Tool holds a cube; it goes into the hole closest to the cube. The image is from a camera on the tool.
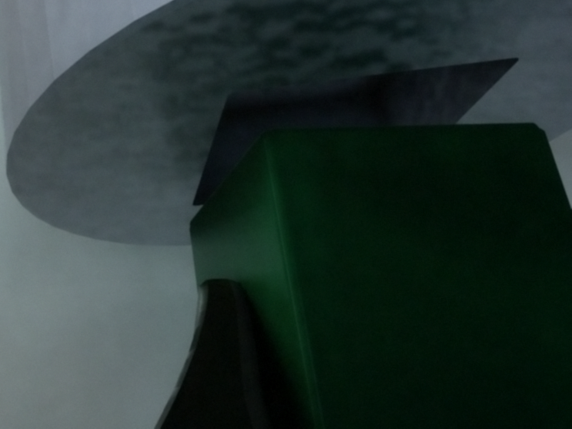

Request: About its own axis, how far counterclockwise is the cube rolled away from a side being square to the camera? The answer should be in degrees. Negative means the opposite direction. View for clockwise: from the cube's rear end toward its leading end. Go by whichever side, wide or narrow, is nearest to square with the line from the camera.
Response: -28
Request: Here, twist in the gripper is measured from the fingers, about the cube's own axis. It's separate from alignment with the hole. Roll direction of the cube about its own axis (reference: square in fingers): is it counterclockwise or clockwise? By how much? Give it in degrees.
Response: Clockwise, 9 degrees
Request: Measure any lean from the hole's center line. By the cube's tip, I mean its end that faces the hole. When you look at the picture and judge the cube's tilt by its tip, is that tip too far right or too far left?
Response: The tip is too far right.
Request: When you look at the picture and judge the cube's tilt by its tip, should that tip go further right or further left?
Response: The tip should go further left.
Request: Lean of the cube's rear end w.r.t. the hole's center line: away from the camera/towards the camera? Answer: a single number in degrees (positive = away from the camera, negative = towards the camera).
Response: 1
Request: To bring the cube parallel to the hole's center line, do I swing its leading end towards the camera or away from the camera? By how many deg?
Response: Away, 1 degree
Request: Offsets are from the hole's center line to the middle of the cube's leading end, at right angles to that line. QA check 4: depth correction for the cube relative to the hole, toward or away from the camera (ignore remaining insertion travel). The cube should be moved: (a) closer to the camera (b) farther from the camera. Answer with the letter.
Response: b
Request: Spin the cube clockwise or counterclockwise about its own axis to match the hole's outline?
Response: Counterclockwise
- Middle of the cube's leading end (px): (343, 176)
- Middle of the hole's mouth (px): (334, 142)
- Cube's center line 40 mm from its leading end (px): (392, 403)
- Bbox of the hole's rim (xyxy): [191, 56, 522, 206]
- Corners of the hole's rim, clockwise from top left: (228, 92), (522, 56), (404, 175), (191, 206)
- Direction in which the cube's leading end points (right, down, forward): [-0.11, -0.92, 0.38]
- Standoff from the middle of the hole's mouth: 9 mm
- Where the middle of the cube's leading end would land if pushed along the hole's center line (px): (330, 133)
